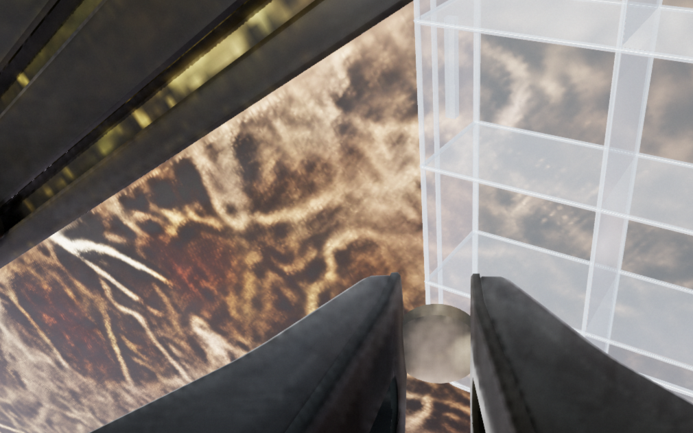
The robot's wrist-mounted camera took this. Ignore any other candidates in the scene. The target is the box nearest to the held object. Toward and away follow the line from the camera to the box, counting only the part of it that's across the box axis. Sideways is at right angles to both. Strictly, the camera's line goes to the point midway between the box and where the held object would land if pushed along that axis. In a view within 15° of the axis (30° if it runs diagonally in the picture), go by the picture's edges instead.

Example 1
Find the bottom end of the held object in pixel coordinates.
(438, 333)
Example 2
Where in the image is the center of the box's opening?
(507, 116)
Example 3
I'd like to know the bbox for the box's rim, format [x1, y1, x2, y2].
[418, 24, 615, 207]
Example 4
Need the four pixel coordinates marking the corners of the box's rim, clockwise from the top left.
(418, 24), (615, 52), (596, 207), (423, 165)
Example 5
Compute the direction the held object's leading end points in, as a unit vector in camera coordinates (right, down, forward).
[0.08, -0.53, 0.84]
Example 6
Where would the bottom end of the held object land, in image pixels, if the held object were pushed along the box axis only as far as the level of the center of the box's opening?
(517, 235)
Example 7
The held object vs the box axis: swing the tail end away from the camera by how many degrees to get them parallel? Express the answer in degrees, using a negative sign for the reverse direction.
18
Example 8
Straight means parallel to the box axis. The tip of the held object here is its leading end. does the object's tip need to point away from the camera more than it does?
no
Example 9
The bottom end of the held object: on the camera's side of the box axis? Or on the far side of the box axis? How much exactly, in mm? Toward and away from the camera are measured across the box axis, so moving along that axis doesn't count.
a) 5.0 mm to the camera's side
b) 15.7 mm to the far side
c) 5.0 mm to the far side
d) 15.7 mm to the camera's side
b
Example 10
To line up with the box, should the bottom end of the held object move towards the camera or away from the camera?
towards
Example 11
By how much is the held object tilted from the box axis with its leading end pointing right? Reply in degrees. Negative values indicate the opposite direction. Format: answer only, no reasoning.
-20
